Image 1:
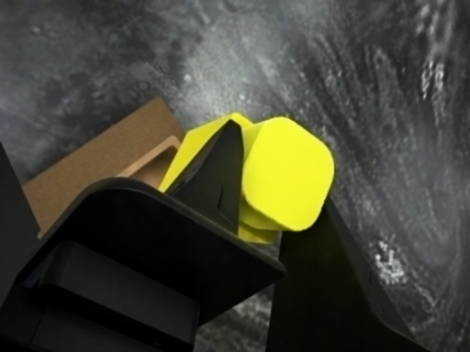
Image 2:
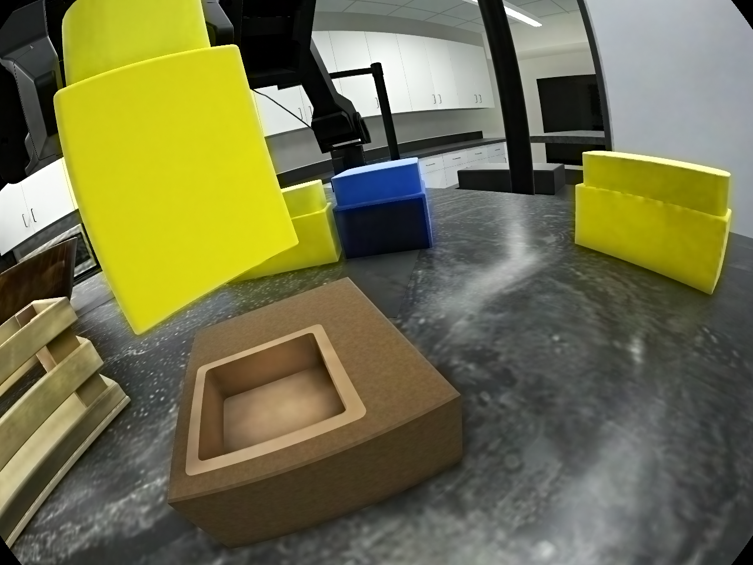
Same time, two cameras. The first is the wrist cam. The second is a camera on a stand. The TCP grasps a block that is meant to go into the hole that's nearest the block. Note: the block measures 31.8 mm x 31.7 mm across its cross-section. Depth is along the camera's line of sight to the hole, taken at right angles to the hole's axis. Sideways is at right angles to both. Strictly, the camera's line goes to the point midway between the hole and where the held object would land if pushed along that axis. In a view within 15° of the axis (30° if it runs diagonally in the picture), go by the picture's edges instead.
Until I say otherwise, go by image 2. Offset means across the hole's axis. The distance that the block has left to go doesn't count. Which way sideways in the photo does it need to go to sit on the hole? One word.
right
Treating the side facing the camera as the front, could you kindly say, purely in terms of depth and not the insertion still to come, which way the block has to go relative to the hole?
Toward the back
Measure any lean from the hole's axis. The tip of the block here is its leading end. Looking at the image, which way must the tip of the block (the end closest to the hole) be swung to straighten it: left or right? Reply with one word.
left
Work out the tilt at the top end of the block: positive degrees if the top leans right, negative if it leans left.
-2°
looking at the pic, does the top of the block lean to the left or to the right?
left
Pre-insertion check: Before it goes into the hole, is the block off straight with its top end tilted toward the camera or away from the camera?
Its top end is tilted 3° away from the camera.
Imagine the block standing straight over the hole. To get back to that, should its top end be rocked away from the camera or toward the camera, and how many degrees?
Toward the camera, 3 degrees.
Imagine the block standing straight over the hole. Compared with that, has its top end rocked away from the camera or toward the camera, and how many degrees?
Away from the camera, 3 degrees.
